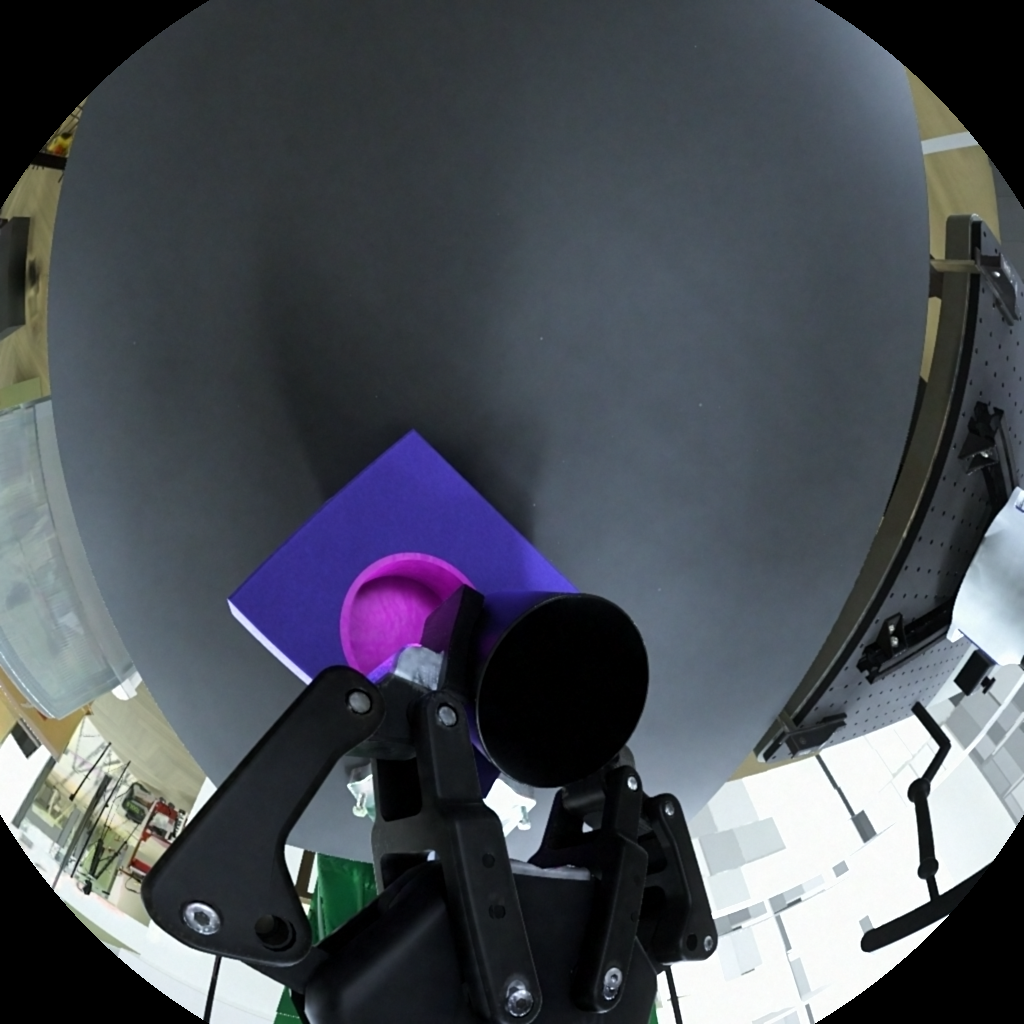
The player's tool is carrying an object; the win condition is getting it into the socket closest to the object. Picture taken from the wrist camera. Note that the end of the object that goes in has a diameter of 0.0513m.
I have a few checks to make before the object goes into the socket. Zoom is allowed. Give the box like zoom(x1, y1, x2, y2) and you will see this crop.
zoom(310, 430, 770, 890)
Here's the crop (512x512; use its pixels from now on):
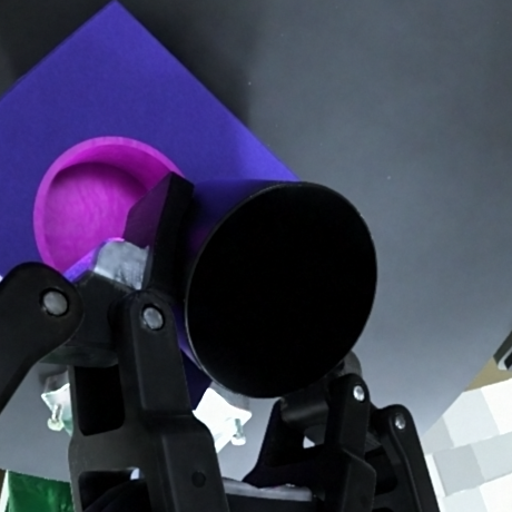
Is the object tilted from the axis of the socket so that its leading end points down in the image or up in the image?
up
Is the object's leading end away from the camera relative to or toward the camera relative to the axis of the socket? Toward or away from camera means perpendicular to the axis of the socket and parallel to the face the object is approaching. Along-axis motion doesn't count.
away
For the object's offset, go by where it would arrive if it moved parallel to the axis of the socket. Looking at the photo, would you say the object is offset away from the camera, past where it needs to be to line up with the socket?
Yes
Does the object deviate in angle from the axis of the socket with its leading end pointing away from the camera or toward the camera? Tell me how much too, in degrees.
away, 13°
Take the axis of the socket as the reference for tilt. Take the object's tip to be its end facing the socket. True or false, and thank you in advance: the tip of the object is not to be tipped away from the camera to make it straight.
True
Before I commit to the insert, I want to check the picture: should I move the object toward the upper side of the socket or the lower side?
Move it toward the upper side in the picture.
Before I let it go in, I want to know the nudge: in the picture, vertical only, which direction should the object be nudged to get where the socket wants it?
Up
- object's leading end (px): [201, 253]
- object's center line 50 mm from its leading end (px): [286, 292]
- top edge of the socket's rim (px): [104, 144]
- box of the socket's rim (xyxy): [42, 144, 195, 305]
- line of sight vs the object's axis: 25°
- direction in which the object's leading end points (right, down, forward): [-0.43, 0.13, 0.89]
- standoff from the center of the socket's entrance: 0.0059 m
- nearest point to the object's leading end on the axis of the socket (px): [130, 220]
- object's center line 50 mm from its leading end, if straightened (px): [310, 230]
